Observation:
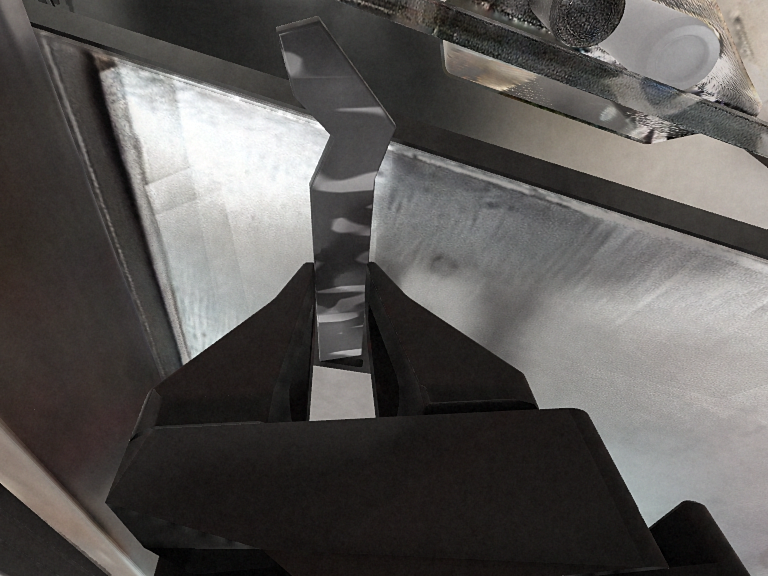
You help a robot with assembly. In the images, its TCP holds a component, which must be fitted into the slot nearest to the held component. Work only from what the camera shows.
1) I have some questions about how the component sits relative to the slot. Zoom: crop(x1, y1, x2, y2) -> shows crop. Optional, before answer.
crop(260, 220, 440, 400)
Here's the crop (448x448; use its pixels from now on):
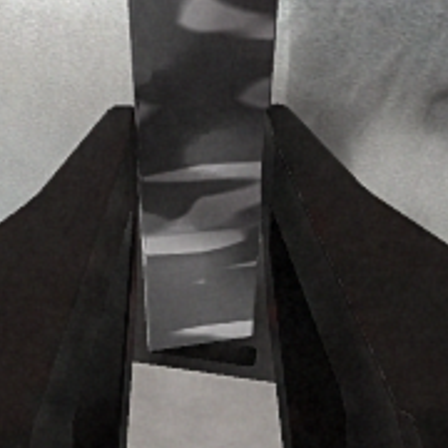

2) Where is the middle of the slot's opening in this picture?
(202, 349)

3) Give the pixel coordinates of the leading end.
(200, 336)

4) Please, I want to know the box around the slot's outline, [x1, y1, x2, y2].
[146, 332, 257, 367]

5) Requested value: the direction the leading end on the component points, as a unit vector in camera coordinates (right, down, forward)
[-0.09, 0.62, 0.78]

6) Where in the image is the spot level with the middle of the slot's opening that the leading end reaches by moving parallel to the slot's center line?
(200, 341)

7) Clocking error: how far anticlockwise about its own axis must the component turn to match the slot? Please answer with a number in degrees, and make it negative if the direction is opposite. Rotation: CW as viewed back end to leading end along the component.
-20

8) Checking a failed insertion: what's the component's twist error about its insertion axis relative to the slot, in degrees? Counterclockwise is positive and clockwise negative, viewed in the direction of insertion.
20°

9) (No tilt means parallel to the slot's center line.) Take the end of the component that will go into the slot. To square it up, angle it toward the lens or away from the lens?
Toward the lens

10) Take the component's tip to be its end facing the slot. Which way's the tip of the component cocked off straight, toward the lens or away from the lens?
Away

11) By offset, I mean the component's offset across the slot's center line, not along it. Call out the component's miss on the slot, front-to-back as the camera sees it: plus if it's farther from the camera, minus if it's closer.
+1.7 mm

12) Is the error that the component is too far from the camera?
Yes

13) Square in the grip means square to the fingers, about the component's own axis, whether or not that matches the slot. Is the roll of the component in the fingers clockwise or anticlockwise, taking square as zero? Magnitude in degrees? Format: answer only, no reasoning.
7 degrees anticlockwise

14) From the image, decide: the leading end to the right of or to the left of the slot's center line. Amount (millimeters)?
0.4 mm left

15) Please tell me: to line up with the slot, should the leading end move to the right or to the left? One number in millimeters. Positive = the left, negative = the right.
-0.4

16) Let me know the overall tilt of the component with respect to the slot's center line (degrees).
9
